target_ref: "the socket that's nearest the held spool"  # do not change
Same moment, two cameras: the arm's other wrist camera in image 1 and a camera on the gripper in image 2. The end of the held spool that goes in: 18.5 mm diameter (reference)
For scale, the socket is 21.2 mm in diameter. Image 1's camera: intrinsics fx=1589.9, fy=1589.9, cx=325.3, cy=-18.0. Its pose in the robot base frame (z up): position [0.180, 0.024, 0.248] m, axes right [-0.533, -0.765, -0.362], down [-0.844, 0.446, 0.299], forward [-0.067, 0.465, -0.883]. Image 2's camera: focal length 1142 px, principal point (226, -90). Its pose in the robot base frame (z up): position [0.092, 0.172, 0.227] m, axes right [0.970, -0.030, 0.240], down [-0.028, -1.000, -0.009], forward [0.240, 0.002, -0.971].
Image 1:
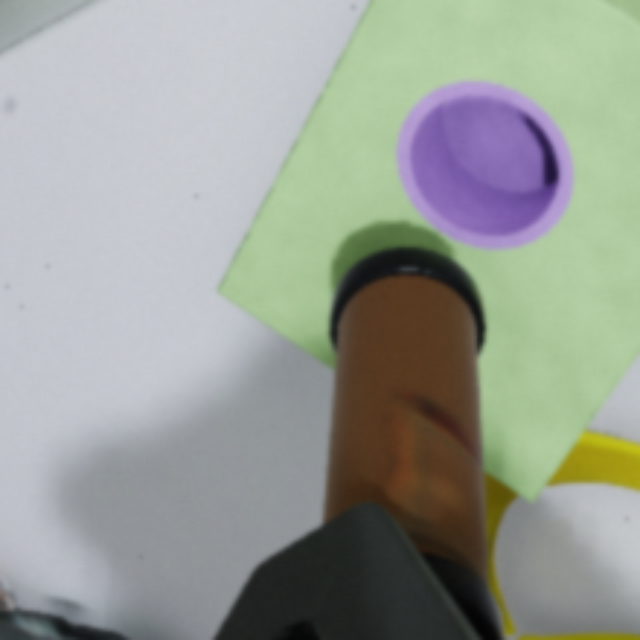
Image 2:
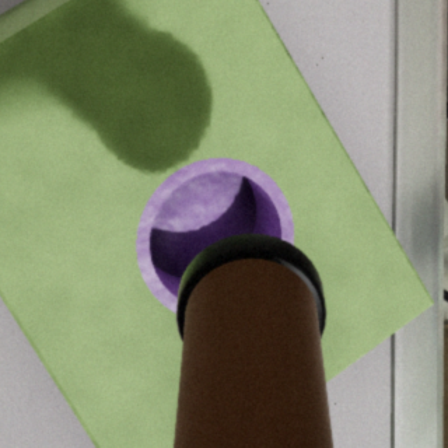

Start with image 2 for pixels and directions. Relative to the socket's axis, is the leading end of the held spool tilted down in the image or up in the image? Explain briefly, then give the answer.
Leading end at (250, 297)
20 mm back along its center line: (255, 398)
If it were straight, that would be at (298, 355)
The difference has a component of 43.0 px down in the image
At about 9.14 px/mm, that's 43.0 / 9.14 = 4.7 mm
Its back end leans asin(4.7 / 20) = 14° that way, so its leading end points up in the image
Final answer: up
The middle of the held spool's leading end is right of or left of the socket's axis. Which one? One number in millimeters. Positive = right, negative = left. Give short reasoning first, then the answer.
Leading end at (250, 297), socket at (216, 239)
Gap along the axis ≈ 33.9 mm
Pushed straight in, it lands at (194, 227)
Its miss has a component of 22.4 px left
Scale that way ≈ 6.26 px/mm
Offset = 22.4 / 6.26 = 3.6 mm
Final answer: -3.6
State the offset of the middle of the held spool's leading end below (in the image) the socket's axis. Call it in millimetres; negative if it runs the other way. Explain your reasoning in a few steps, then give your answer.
Leading end at (250, 297), socket at (216, 239)
Gap along the axis ≈ 33.9 mm
Pushed straight in, it lands at (194, 227)
Its miss has a component of 13.1 px up in the image
Scale that way ≈ 6.42 px/mm
Offset = 13.1 / 6.42 = 2.0 mm
Final answer: -2.0
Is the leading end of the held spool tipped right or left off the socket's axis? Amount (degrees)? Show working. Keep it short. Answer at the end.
Leading end at (250, 297)
20 mm back along its center line: (255, 398)
If it were straight, that would be at (298, 355)
The difference has a component of 40.5 px left
At about 8.78 px/mm, that's 40.5 / 8.78 = 4.6 mm
Its back end leans asin(4.6 / 20) = 13° that way, so its leading end points right
Final answer: 13 deg right
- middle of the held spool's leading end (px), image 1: (407, 310)
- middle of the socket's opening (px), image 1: (483, 166)
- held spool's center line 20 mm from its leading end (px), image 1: (408, 414)
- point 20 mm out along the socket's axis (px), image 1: (440, 229)
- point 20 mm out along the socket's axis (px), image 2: (249, 278)
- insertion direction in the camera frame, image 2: [-0.24, 0.01, 0.97]
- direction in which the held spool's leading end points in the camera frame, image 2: [0.00, -0.23, 0.97]
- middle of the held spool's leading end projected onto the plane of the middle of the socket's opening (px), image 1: (483, 193)
